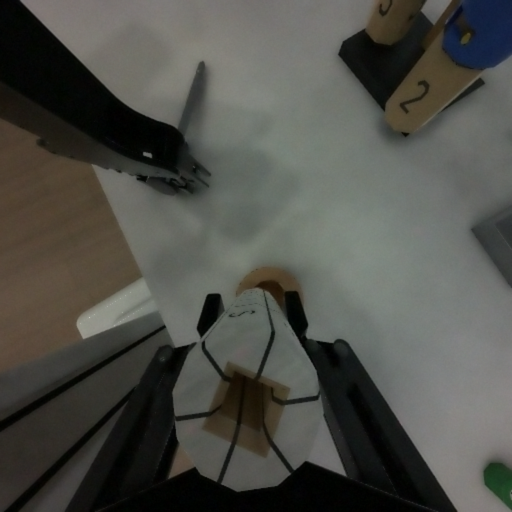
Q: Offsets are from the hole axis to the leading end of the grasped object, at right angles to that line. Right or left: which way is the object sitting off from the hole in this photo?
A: left
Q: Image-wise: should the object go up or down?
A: Up
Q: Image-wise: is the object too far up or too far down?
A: Too far down
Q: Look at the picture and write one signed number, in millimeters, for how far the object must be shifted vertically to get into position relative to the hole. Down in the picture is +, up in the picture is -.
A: -2.4 mm
